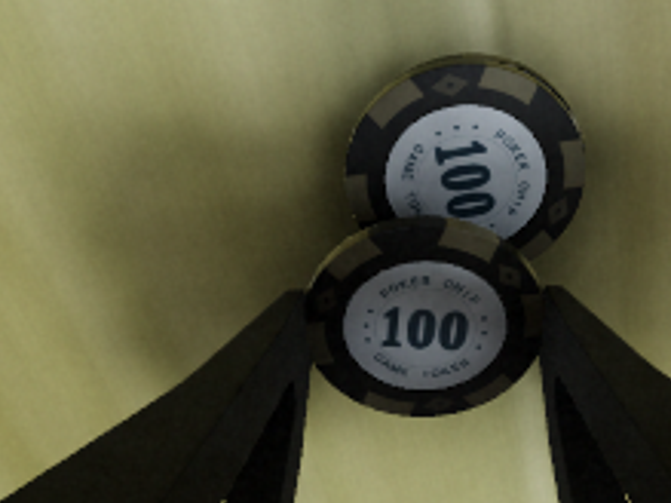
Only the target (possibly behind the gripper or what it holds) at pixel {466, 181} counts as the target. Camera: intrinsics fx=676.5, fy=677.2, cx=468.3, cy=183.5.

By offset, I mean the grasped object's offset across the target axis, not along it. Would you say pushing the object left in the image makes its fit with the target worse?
Yes

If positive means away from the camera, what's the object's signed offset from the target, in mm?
+21.0 mm

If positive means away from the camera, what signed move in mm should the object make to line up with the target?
-21.0 mm

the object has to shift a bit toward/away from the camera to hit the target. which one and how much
toward, 21.0 mm
